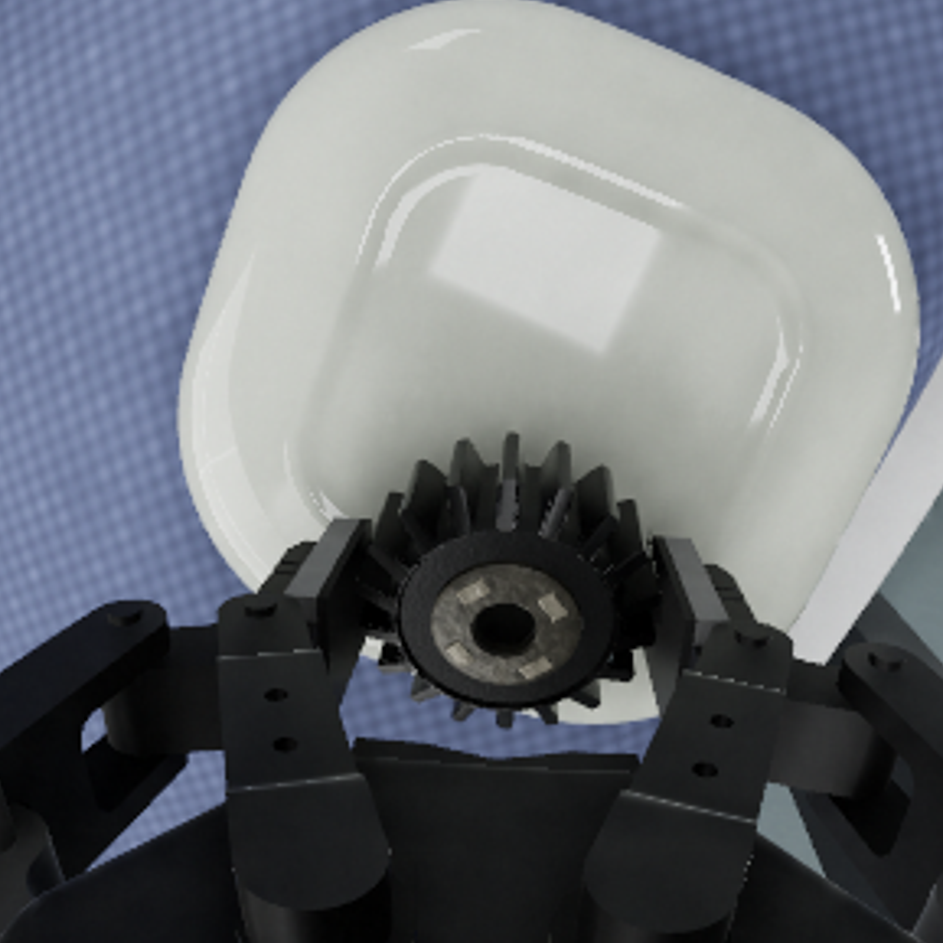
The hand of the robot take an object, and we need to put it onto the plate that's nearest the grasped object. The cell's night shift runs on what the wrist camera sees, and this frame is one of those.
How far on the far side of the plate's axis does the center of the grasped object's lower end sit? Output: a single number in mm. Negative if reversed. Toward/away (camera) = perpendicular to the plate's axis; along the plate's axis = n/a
+28.3

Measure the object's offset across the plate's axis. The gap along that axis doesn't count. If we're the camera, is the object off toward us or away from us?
away from us

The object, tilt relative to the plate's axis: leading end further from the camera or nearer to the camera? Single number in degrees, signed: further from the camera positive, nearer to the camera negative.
-10

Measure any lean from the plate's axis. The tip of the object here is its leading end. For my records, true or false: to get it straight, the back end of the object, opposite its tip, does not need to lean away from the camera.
True
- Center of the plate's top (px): [551, 405]
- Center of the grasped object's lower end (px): [510, 558]
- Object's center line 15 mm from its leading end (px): [507, 604]
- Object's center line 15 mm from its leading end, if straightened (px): [508, 591]
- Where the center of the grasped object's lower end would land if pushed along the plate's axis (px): [511, 549]
